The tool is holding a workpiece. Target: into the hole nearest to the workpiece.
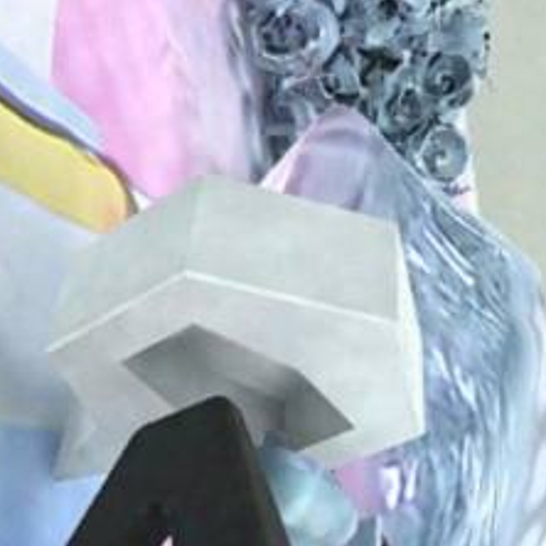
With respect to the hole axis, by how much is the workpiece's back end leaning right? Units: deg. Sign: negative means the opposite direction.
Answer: -2
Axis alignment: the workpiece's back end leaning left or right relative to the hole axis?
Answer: Left
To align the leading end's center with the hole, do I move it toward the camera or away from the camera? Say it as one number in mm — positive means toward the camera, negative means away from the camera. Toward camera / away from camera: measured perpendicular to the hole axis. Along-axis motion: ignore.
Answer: -2.4
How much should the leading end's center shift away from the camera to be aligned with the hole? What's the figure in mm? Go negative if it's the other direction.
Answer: +2.4
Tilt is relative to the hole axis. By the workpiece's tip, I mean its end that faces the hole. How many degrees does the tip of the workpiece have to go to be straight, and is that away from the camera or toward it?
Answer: 2°, toward the camera
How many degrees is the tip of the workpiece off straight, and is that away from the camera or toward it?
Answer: 2°, away from the camera
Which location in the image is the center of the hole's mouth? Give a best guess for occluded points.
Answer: (241, 396)
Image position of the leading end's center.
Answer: (273, 436)
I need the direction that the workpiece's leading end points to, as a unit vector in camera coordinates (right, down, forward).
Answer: [0.08, -0.67, 0.74]
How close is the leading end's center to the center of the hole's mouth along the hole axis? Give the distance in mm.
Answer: 7.3 mm
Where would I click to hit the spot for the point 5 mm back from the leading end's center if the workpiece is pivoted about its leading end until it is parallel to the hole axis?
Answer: (270, 469)
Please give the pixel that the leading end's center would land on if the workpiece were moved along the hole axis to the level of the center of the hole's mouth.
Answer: (278, 391)
